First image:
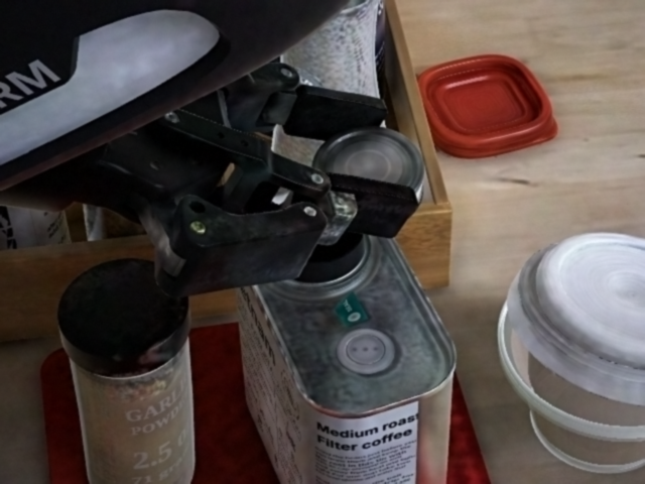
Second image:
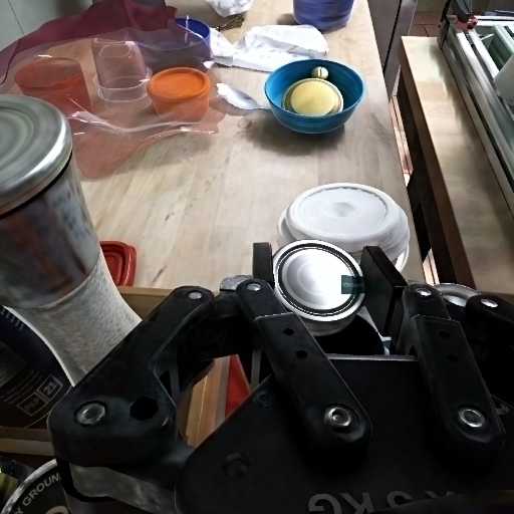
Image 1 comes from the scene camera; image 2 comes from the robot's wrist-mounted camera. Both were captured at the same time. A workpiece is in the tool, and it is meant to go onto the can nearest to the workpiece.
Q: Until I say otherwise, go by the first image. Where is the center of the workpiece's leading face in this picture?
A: (368, 188)

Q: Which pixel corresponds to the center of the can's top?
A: (314, 227)

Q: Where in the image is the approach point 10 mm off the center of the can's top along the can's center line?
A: (313, 209)

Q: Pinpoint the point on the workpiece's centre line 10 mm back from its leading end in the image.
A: (367, 172)

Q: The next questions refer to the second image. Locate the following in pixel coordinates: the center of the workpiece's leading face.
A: (310, 293)

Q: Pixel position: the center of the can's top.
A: (339, 348)

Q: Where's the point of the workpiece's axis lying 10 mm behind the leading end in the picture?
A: (315, 281)

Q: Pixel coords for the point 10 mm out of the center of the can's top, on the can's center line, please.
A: (342, 337)

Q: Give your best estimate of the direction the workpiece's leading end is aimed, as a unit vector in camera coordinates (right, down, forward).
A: [-0.10, 0.60, 0.80]

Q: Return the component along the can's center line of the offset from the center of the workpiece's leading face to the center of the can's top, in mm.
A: 6.1

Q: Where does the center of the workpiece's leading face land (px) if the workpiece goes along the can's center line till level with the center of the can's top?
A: (309, 300)

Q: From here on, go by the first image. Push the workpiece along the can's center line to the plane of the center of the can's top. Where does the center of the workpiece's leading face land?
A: (368, 199)

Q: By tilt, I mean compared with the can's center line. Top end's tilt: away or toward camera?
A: toward

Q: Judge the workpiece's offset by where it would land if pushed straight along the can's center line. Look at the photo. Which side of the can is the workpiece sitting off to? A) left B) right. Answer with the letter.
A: B

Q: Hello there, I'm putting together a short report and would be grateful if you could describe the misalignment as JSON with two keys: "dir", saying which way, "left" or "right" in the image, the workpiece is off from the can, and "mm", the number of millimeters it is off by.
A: {"dir": "right", "mm": 21.0}

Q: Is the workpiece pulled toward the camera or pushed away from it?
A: pushed

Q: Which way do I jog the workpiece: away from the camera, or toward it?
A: toward

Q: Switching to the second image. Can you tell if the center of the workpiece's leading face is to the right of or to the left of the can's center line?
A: left

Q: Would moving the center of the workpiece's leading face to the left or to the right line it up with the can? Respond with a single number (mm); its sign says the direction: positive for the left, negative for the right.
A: -17.2
